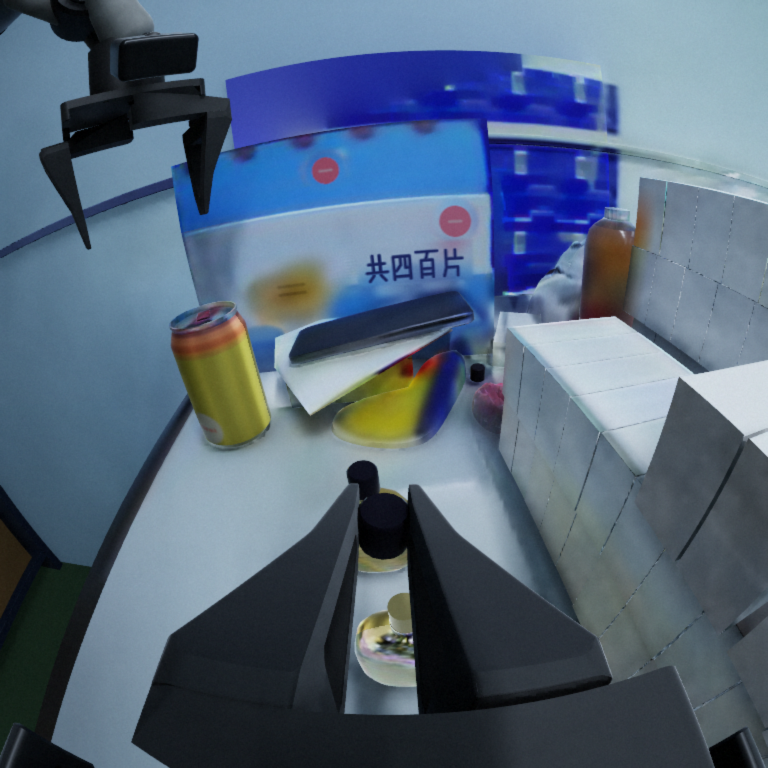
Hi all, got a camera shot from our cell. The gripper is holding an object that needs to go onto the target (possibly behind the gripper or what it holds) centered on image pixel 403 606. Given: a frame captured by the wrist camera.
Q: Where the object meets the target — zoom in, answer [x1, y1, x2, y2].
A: [300, 460, 490, 650]
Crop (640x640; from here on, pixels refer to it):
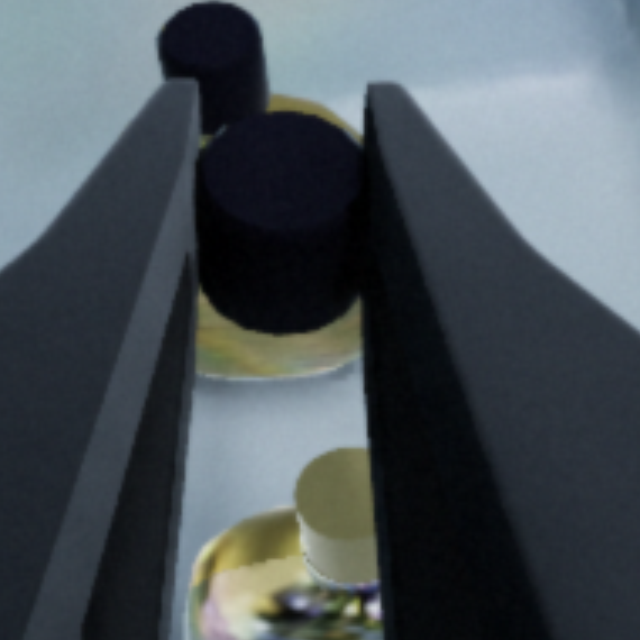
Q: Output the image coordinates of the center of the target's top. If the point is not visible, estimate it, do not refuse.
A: (349, 492)
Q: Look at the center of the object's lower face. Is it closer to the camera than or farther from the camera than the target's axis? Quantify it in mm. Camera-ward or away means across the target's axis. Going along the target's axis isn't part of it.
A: 6.2 mm farther
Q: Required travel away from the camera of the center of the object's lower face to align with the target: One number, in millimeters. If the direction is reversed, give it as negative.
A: -6.2
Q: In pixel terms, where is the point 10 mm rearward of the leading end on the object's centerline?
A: (283, 198)
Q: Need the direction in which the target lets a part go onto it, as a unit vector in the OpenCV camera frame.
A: [0.10, 0.85, 0.51]
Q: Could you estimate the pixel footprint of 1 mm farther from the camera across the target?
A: 8.2
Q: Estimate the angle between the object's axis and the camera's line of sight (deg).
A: 37
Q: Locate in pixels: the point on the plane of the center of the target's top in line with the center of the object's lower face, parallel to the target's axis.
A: (313, 448)
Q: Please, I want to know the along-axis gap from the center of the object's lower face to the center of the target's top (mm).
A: 33.2
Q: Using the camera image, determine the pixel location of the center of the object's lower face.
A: (282, 270)
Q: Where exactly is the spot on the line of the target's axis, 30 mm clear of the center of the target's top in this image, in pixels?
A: (327, 340)
